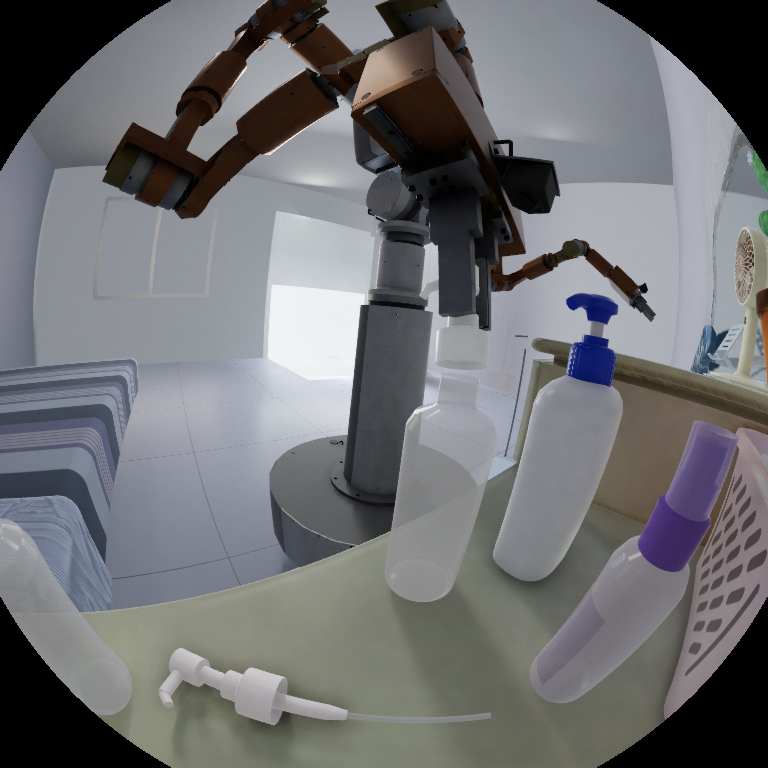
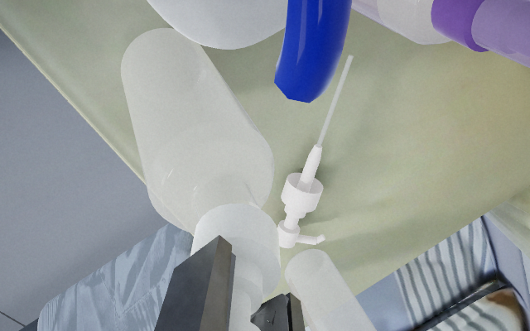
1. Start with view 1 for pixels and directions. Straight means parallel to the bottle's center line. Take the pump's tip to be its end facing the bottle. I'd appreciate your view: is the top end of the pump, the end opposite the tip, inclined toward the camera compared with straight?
No
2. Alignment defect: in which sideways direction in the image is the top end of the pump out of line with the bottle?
Left
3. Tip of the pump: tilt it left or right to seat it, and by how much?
Left by 7°
